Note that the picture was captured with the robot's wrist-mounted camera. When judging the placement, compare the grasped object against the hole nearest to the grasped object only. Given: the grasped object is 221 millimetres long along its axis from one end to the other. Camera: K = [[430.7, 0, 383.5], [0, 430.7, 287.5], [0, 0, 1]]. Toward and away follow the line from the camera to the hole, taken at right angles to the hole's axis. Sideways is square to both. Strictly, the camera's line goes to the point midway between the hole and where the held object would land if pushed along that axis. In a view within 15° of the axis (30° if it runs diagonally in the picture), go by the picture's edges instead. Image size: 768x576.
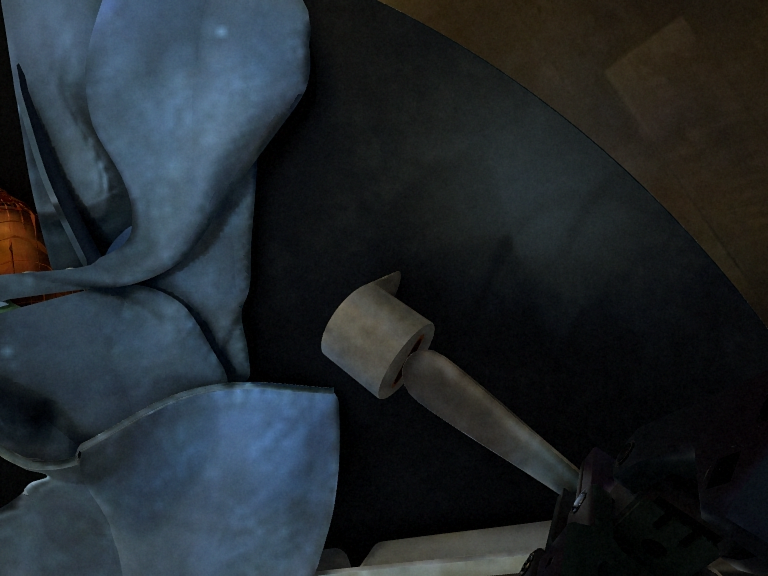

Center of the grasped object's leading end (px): (405,360)
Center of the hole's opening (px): (407,361)
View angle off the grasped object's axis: 74 degrees
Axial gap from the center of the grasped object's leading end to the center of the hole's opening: 1 mm
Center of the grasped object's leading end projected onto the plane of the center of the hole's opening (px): (404,359)
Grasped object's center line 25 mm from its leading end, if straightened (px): (459,400)

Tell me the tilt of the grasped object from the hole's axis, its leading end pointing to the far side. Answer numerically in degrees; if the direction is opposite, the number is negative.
+1

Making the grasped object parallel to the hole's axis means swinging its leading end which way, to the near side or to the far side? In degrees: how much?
1 degree to the near side
